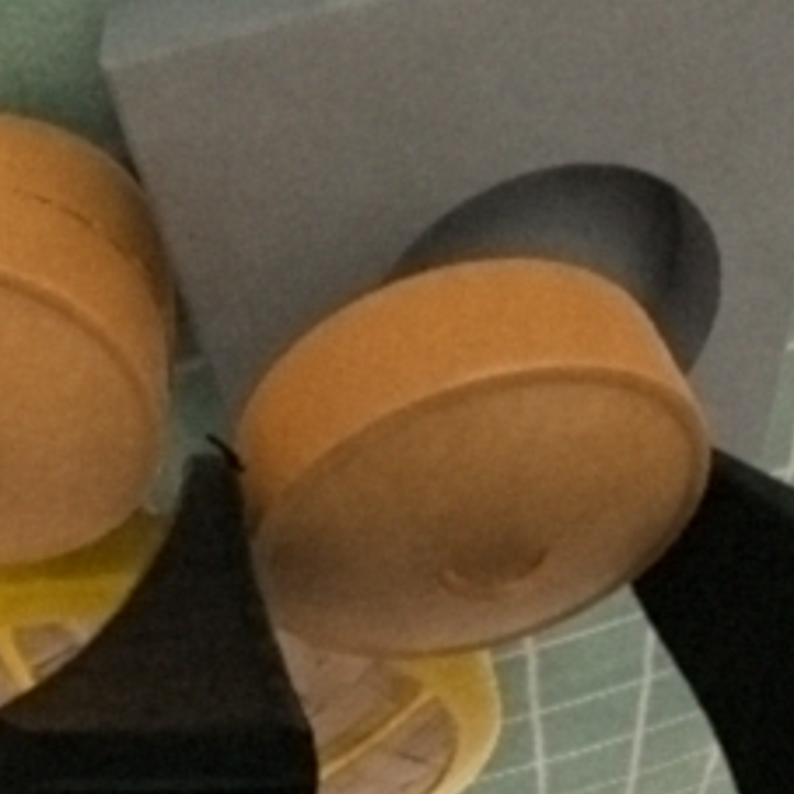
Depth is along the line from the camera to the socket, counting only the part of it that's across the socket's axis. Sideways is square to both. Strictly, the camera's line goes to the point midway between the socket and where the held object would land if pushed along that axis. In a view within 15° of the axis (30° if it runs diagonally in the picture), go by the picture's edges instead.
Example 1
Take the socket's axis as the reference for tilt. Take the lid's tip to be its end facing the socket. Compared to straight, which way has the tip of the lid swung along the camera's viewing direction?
Toward the camera

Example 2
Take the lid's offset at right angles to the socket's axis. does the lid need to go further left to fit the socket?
no

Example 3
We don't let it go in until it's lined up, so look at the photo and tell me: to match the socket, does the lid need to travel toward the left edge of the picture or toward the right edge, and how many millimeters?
Toward the right edge, 18 mm
